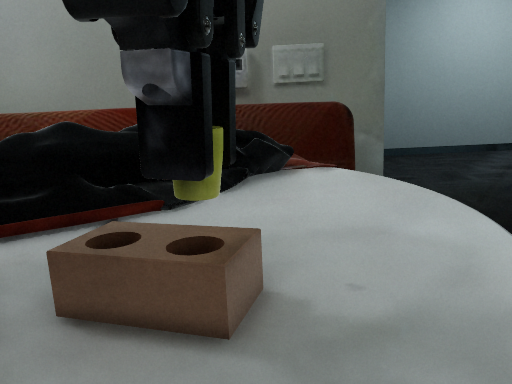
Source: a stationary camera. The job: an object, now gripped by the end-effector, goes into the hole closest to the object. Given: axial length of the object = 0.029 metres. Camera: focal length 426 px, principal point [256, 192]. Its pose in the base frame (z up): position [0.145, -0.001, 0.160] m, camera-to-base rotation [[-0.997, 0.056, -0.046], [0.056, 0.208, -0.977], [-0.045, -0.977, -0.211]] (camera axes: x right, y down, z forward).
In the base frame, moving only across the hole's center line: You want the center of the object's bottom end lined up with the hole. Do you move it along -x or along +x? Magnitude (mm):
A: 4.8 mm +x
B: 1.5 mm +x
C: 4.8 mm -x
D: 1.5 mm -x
B
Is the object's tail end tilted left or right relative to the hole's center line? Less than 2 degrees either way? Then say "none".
Right
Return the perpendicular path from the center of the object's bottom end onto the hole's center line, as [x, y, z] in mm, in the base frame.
[1.5, 4.7, 0.0]
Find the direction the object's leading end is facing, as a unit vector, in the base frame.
[0.06, -0.02, -1.00]
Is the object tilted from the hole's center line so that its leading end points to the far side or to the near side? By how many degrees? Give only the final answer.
Far side, 1 degree
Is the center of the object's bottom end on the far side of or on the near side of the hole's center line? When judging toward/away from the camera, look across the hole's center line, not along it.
Far side
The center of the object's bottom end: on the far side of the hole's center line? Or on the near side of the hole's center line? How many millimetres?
Far side, 4.5 mm
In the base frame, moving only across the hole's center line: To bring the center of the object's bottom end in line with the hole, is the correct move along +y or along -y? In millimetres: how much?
+y, 4.7 mm
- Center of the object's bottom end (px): [197, 195]
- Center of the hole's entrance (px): [195, 245]
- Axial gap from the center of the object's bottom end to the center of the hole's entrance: 16.4 mm
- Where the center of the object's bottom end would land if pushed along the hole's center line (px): [200, 240]
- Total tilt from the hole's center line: 4 degrees
